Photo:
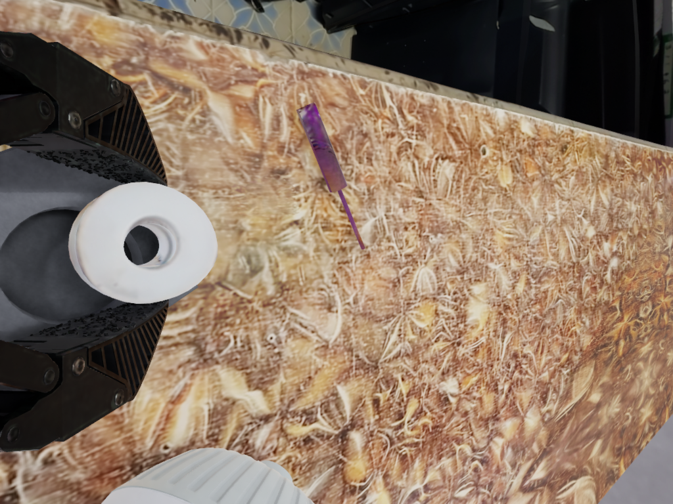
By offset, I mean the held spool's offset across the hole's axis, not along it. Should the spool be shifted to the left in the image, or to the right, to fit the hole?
It should be shifted to the left.
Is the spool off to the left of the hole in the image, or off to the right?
It's off to the right.
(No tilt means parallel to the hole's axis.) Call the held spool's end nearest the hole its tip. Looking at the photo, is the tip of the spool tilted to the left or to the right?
To the right.
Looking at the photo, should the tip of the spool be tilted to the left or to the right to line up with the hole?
To the left.
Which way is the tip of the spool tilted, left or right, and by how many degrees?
Right, 4 degrees
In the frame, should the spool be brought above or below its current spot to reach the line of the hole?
Below
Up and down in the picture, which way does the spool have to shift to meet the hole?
Down
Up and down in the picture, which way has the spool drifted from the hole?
Up
